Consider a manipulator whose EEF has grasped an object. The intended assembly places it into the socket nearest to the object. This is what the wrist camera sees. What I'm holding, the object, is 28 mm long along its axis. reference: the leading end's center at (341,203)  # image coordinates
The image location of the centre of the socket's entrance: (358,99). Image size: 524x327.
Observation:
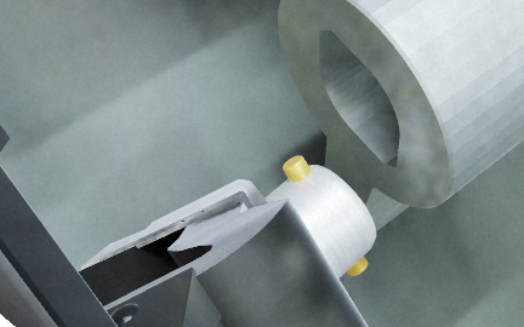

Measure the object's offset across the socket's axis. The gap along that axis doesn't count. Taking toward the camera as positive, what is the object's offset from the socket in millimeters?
-12 mm

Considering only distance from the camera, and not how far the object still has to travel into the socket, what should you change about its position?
Move it closer to the camera

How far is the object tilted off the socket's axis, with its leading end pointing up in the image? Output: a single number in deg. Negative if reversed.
5
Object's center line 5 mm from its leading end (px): (322,220)
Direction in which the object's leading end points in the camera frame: [0.68, -0.57, 0.46]
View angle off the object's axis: 70 degrees
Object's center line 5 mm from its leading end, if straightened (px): (320,218)
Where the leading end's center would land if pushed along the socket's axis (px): (378,176)
